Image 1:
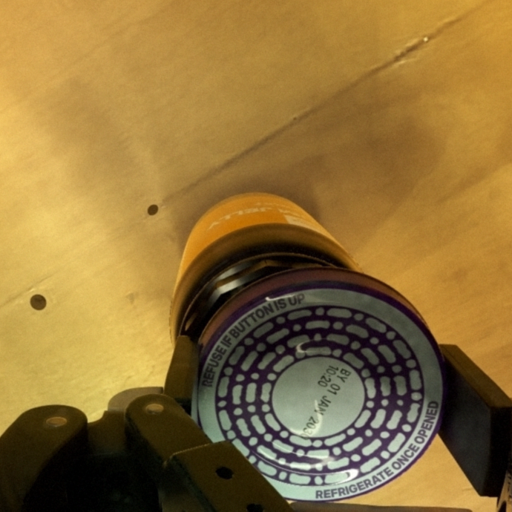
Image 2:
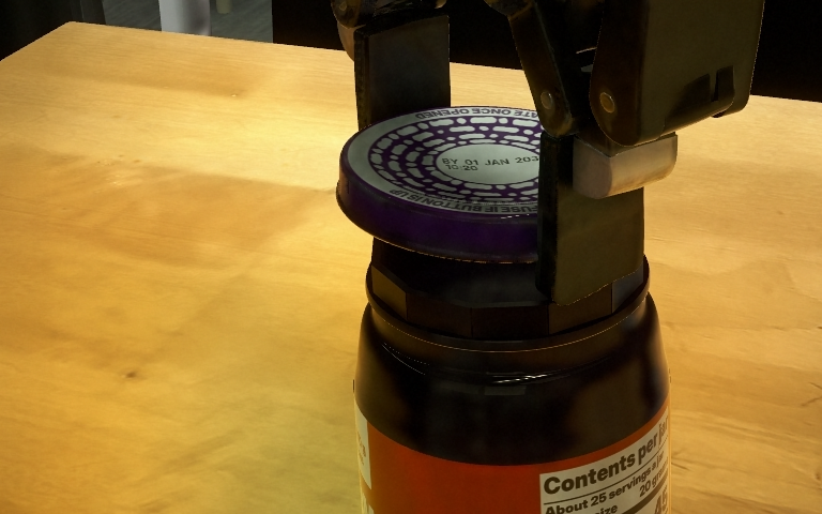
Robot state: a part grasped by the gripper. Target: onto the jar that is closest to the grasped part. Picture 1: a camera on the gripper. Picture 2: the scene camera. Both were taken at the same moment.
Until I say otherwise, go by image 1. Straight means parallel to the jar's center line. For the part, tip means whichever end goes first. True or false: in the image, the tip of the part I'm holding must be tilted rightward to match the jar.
False
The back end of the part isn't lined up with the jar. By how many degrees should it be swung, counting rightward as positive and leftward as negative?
+3°
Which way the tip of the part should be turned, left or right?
It should be turned to the left.
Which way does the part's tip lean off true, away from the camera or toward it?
Toward
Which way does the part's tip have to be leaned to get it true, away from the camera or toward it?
Away
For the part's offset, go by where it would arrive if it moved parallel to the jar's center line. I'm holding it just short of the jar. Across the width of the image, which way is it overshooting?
To the right.
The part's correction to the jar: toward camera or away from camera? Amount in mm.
Toward camera, 3.3 mm.
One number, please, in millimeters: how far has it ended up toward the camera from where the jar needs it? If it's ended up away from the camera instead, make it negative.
-3.3 mm
